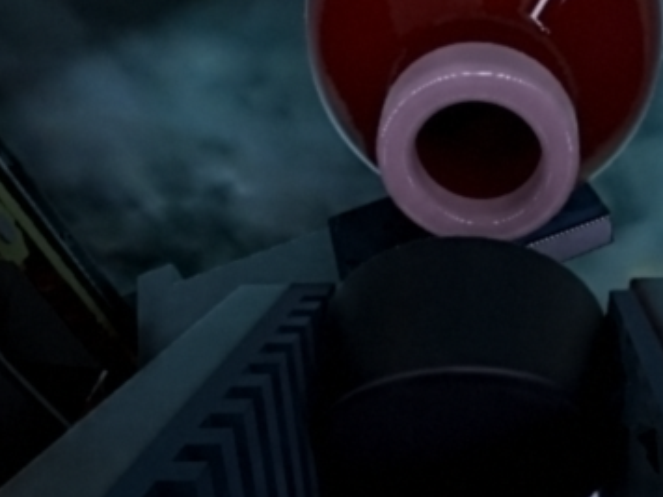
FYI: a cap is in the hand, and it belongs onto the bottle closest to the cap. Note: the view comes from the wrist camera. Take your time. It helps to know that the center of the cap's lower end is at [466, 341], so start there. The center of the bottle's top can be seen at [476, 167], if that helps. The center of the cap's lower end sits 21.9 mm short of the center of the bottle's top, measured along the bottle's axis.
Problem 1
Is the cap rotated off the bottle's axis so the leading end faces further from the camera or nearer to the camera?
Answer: nearer
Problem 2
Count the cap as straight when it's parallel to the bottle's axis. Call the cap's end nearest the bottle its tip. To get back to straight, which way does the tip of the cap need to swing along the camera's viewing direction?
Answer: Away from the camera
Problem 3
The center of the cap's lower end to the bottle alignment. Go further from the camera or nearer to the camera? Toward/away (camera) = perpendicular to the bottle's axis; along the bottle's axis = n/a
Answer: nearer
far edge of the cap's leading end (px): [460, 423]
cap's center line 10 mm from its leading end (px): [462, 429]
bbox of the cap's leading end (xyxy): [325, 232, 606, 424]
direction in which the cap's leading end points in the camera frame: [0.01, -0.78, 0.63]
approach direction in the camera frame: [0.03, -0.75, 0.66]
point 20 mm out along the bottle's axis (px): [468, 294]
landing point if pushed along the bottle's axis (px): [475, 199]
